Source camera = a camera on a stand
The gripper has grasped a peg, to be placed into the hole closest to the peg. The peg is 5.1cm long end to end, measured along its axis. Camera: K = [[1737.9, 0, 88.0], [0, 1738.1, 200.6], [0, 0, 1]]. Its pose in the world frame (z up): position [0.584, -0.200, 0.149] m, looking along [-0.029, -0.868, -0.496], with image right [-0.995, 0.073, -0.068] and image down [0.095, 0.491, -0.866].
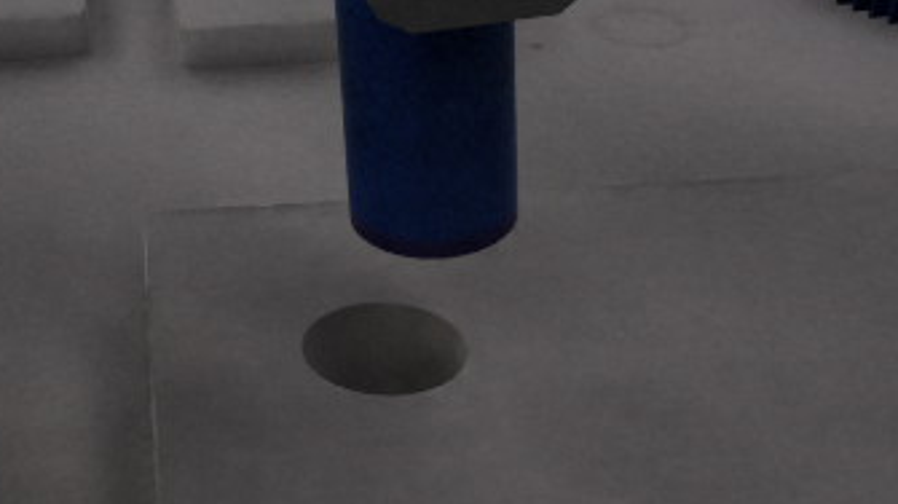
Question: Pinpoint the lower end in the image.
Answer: (433, 217)
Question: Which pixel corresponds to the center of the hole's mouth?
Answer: (384, 346)
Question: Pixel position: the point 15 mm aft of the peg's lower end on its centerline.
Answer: (427, 78)
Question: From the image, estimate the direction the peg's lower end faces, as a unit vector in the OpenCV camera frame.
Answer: [0.14, 0.86, 0.50]
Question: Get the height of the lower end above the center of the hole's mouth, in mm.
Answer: 18.8 mm
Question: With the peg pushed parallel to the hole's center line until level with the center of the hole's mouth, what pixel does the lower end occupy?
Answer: (427, 376)
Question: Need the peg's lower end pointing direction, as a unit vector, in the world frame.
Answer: [-0.07, 0.00, -1.00]
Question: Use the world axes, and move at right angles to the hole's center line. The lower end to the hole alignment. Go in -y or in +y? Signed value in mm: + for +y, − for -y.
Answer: -6.0
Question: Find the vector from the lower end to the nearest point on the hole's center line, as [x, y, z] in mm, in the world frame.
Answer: [3.1, -6.0, 0.0]
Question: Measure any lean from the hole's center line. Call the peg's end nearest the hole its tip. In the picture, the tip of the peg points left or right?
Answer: right
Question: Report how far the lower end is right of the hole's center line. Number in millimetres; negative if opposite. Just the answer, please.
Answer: 4.5
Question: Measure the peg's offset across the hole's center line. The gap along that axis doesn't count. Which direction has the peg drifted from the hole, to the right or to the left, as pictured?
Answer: It has drifted to the right.
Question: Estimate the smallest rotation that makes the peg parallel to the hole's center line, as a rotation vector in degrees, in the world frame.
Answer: [0, -4, 0]
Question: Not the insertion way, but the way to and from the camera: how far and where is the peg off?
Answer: 5.0 mm too close to the camera
